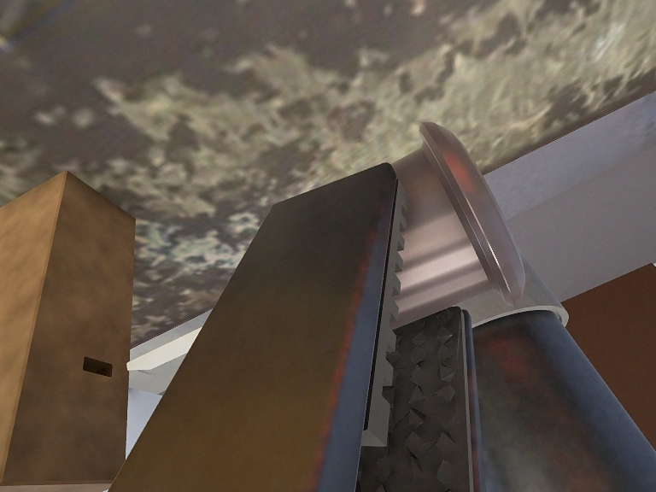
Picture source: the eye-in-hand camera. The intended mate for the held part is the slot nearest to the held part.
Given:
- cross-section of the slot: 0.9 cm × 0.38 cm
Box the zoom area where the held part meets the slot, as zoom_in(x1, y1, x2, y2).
zoom_in(60, 270, 250, 460)
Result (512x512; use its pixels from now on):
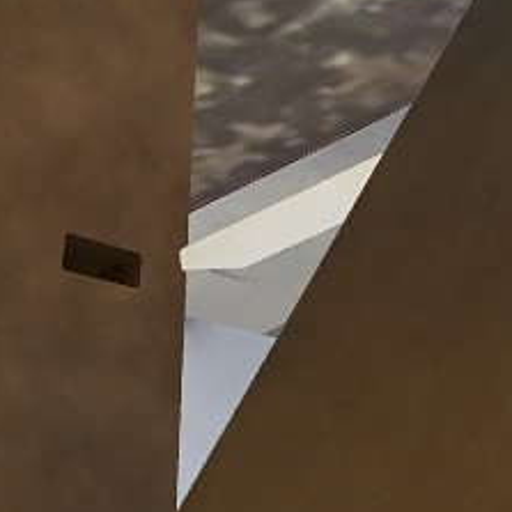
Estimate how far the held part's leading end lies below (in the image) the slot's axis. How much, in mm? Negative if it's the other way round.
+4.3
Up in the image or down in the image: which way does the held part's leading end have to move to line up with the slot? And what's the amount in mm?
up, 4.3 mm
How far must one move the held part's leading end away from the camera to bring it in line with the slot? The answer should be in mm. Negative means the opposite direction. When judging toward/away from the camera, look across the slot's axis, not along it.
+0.3
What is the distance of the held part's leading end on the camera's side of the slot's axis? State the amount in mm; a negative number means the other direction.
+0.3
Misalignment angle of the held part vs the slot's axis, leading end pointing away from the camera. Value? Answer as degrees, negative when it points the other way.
+9
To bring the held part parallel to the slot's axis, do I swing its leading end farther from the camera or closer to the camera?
closer
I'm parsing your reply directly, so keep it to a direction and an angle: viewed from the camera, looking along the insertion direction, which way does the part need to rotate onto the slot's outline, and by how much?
clockwise 12°
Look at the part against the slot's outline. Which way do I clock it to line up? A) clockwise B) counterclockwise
A
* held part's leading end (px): (212, 259)
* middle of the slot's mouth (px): (103, 261)
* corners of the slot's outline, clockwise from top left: (65, 231), (141, 253), (139, 289), (61, 269)
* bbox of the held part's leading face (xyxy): [178, 248, 244, 271]
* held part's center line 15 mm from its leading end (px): (327, 205)
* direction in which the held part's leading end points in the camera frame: [-0.86, 0.43, 0.29]
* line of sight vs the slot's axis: 47°
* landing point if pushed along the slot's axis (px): (117, 302)
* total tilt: 9°
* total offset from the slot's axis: 4.3 mm
